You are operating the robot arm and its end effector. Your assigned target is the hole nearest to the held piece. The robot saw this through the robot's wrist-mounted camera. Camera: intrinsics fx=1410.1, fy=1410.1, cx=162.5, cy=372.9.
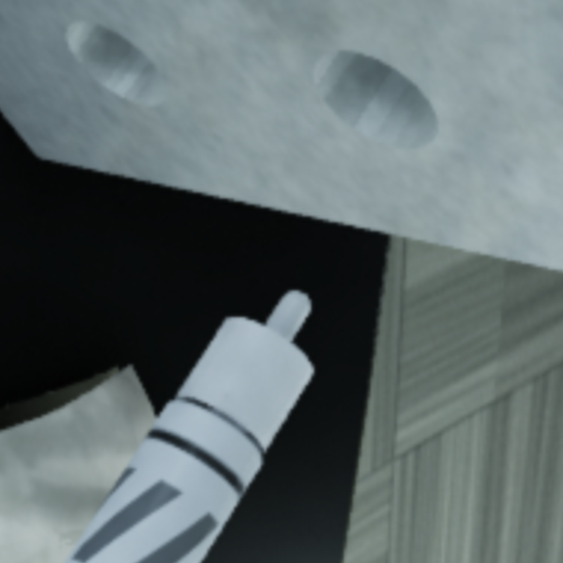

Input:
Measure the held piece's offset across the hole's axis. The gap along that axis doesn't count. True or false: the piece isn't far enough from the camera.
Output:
False
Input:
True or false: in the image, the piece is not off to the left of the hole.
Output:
True
